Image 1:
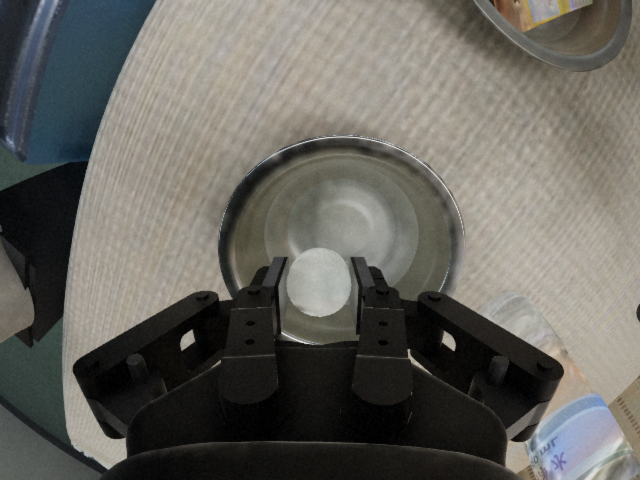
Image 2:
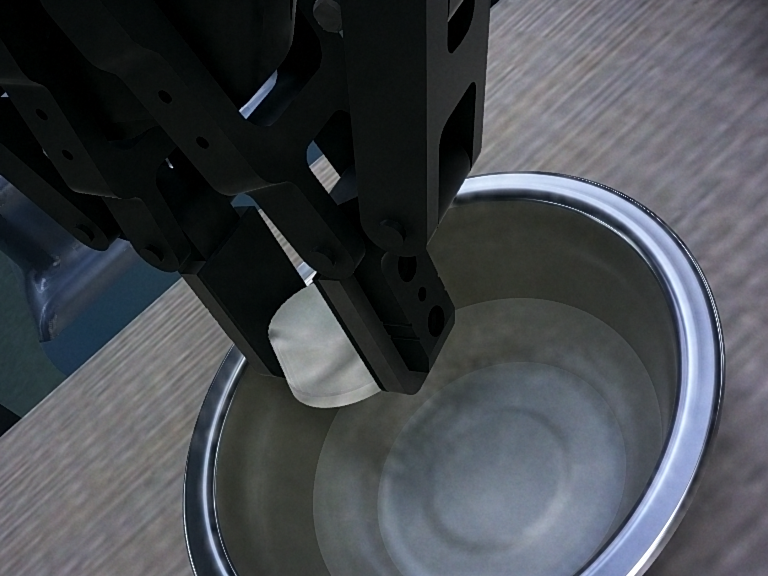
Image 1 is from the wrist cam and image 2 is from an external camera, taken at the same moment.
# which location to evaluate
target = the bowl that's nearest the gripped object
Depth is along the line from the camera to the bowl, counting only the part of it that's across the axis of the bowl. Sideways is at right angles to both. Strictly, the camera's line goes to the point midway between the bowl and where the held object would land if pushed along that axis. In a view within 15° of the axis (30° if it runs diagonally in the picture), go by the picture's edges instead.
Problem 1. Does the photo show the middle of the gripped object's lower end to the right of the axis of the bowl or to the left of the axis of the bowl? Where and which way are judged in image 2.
left
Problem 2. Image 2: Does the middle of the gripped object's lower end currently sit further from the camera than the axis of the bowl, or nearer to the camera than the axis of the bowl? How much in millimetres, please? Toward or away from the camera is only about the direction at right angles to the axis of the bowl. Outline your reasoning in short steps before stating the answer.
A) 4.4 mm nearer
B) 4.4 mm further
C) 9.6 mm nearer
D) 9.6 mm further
Image 2: leading end at (351, 363), bowl at (416, 386)
Image 1: leading end at (319, 278), bowl at (342, 266)
Let g be the gap along the axis, d the offset away from image 2's camera, and s the offset to the right in image 2
s ≈ -7.4 mm
In image 2 it looks 14.0 mm out along the axis: 0.68 g + 0.73 d + 0.02 s = 14.0
In image 1 it looks 5.3 mm out along the axis: 0.49 g - 0.52 d - 0.7 s = 5.3
Solving: g = 10.5 mm, d = 9.6 mm
So: D
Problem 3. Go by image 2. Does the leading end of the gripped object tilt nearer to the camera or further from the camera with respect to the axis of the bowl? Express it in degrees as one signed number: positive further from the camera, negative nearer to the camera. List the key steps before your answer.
If it were straight, the gripped object would be seen about 47° from end-on
It's seen about 57° from end-on
Its back end leans 57 - 47 = 10° further from the camera, so its leading end points nearer to the camera
So: -10
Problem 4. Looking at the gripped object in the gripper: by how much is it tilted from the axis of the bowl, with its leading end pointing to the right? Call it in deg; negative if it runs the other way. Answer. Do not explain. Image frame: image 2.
-16
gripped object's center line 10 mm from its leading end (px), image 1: (318, 283)
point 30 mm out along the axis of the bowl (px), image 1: (344, 299)
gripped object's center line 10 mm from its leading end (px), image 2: (337, 329)
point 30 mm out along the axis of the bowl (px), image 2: (351, 312)
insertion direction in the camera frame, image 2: [0.48, 0.59, 0.65]
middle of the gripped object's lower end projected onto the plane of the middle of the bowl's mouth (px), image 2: (373, 386)
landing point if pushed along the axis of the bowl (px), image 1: (319, 268)
